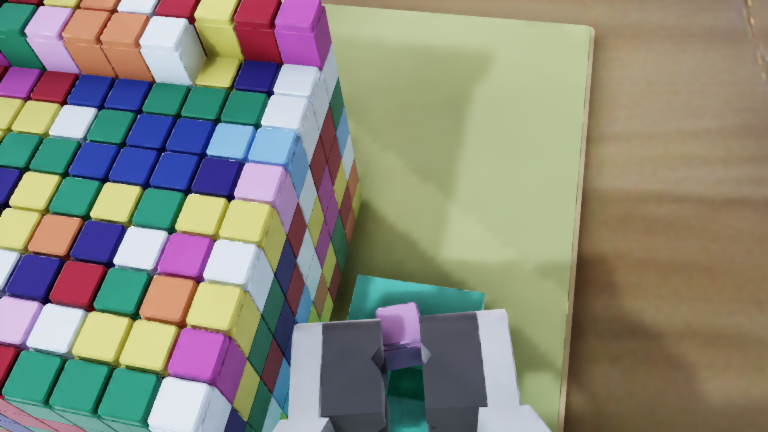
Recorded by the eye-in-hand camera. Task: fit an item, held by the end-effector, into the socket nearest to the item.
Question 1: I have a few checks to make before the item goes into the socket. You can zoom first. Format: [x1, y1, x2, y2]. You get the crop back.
[340, 300, 460, 420]
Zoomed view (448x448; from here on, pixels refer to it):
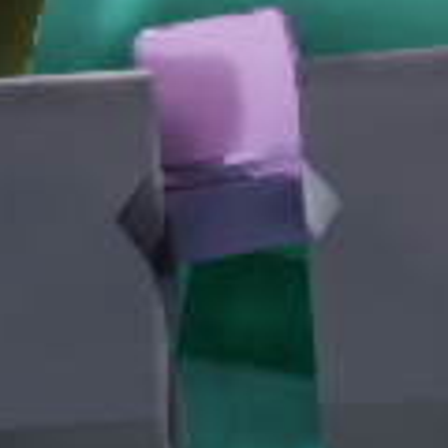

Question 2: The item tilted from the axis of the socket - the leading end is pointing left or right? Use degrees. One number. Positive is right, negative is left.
0

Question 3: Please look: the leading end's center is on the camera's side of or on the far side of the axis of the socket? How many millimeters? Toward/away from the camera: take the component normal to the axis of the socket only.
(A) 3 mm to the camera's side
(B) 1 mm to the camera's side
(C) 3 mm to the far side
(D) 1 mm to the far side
C

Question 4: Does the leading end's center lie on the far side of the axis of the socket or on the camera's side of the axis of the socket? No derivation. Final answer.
far side

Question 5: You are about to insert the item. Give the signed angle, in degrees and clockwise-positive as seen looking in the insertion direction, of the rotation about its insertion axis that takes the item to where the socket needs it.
+21°

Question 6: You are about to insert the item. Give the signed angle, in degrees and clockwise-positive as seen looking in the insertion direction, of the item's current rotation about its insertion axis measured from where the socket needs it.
-21°

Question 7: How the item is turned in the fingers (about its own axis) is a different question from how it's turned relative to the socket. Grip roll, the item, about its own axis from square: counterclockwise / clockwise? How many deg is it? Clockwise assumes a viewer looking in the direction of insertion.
7 degrees counterclockwise

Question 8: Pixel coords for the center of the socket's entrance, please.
(249, 285)

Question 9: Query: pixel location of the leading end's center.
(235, 181)

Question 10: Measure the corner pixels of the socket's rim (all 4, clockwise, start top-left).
(186, 196), (343, 222), (316, 378), (154, 350)

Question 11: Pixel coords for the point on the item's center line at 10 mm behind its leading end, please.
(223, 99)

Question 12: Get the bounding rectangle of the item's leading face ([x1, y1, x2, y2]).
[148, 97, 326, 267]

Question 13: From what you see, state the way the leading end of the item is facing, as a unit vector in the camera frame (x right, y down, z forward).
[0.08, 0.54, 0.84]

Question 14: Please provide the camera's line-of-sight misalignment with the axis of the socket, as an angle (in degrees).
19

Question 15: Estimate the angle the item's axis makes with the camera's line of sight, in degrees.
23

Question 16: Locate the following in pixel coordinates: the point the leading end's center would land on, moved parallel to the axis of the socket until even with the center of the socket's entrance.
(243, 230)

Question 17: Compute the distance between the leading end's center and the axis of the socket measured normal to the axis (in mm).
3
